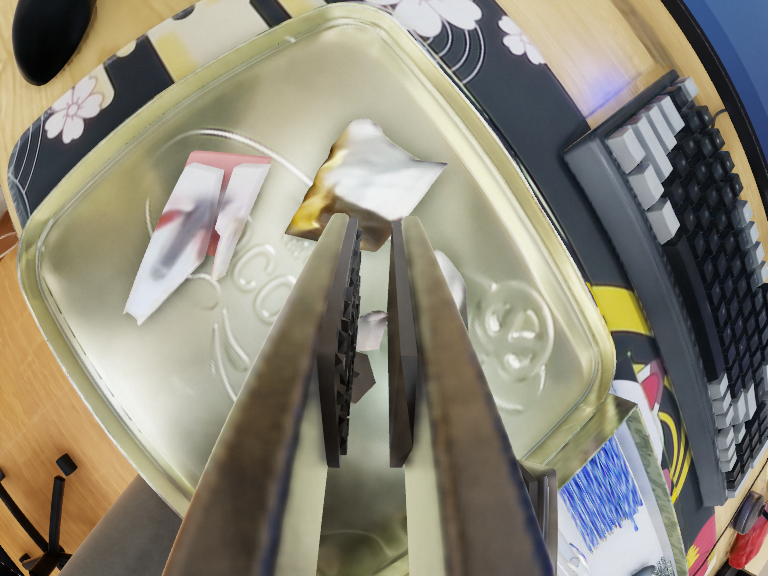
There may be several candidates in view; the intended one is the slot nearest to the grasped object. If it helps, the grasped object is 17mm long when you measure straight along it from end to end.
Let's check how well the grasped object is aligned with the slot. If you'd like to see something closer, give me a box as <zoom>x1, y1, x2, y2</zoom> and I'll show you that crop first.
<zoom>300, 310, 400, 410</zoom>
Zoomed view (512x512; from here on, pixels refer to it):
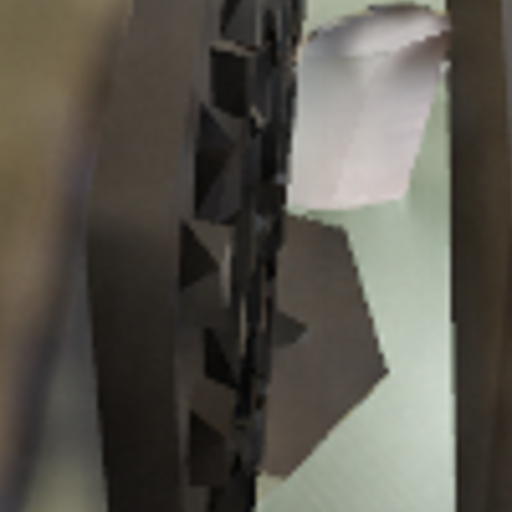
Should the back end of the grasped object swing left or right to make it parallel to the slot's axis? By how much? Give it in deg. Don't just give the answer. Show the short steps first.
Leading end at (331, 200)
10 mm back along its center line: (361, 96)
If it were straight, that would be at (374, 142)
The difference has a component of 12.1 px left
At about 20.86 px/mm, that's 12.1 / 20.86 = 0.6 mm
Its back end leans asin(0.6 / 10) = 3° that way, so its leading end points right
=> Right, 3°
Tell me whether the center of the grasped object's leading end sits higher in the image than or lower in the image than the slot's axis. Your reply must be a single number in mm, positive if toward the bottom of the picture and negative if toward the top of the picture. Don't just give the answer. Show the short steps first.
Leading end at (331, 200), slot at (241, 330)
Gap along the axis ≈ 16.5 mm
Pushed straight in, it lands at (276, 275)
Its miss has a component of 57.1 px toward the top of the picture
Scale that way ≈ 16.33 px/mm
Offset = 57.1 / 16.33 = 3.5 mm
=> -3.5
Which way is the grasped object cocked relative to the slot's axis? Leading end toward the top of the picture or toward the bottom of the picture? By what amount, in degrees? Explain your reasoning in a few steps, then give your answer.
Leading end at (331, 200)
10 mm back along its center line: (361, 96)
If it were straight, that would be at (374, 142)
The difference has a component of 46.8 px toward the top of the picture
At about 20.1 px/mm, that's 46.8 / 20.1 = 2.3 mm
Its back end leans asin(2.3 / 10) = 13° that way, so its leading end points toward the bottom of the picture
=> Down, 13°
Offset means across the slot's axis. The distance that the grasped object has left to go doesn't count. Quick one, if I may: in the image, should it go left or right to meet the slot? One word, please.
left
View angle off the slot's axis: 15°
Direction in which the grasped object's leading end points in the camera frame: [-0.18, 0.63, 0.76]
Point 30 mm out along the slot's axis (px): (347, 189)
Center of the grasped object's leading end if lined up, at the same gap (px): (292, 263)
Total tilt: 14°
